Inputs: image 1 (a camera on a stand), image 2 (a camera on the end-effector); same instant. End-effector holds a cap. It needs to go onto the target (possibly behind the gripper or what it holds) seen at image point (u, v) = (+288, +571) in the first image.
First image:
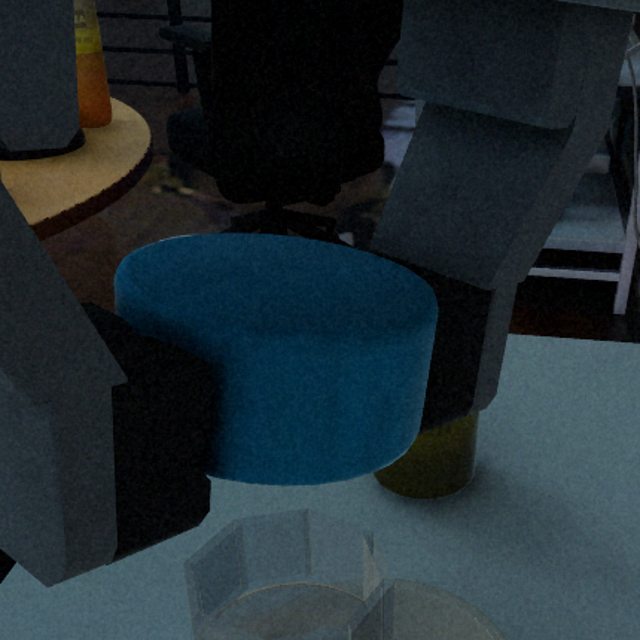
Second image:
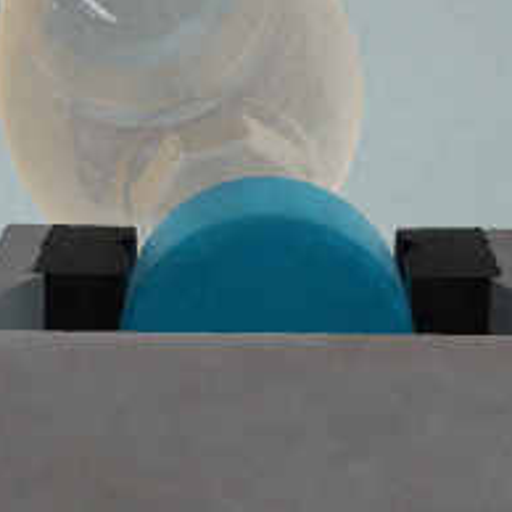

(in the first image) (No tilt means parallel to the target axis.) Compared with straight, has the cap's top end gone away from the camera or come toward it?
Away
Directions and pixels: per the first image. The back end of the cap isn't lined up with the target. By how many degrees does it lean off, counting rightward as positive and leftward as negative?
+7°
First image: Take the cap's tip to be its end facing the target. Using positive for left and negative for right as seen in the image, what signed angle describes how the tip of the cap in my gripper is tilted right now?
7°
